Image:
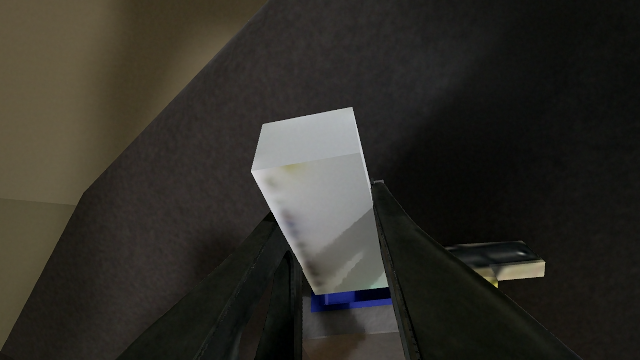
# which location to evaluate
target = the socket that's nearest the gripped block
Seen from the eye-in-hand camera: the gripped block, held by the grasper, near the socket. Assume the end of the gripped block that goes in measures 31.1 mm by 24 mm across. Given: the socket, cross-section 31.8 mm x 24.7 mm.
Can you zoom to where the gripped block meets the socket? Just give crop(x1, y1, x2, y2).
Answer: crop(200, 30, 530, 360)
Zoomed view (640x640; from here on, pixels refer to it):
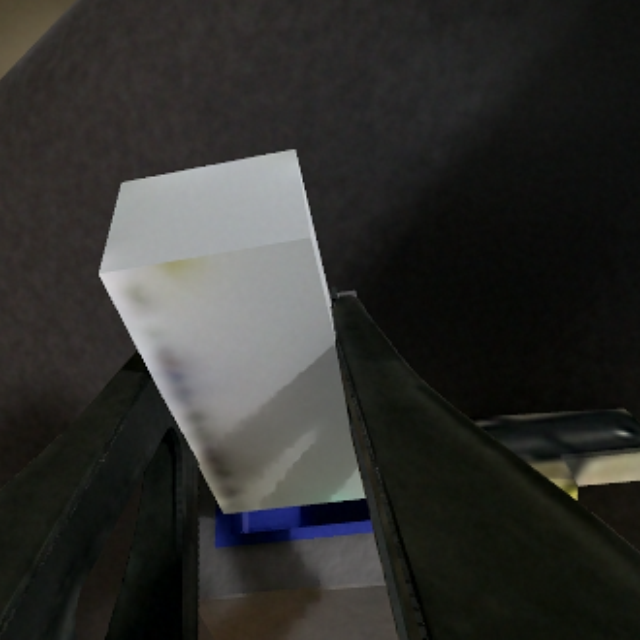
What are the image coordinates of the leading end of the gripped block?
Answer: [292, 453]
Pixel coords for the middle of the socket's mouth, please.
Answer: [296, 478]
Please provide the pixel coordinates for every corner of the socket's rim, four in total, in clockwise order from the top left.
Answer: [231, 443], [355, 427], [372, 520], [230, 534]
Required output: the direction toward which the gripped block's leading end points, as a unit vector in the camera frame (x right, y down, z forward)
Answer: [0.21, 0.73, 0.65]
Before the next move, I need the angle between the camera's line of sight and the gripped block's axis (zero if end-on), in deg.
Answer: 33°
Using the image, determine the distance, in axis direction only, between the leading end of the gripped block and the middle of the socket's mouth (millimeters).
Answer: 15.6 mm
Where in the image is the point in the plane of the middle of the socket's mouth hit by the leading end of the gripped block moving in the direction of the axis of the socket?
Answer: [302, 492]
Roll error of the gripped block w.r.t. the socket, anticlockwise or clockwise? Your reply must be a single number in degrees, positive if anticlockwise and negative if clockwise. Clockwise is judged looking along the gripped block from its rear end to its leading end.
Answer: 1
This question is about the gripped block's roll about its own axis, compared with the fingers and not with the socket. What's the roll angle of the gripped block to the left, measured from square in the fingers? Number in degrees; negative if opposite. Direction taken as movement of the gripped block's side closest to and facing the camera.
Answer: 0
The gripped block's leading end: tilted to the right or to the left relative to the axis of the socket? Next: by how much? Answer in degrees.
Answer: 0°
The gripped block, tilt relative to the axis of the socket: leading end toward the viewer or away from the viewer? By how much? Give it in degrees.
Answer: away, 2°
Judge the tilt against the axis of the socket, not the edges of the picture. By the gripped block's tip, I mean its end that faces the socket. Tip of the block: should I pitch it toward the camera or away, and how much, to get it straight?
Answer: Toward, 2°
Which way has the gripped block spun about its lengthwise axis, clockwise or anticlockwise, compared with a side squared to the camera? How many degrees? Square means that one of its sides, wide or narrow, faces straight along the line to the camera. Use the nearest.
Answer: clockwise, 8°
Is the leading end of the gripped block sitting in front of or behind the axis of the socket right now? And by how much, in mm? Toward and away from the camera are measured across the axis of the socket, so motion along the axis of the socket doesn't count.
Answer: in front, 4.0 mm
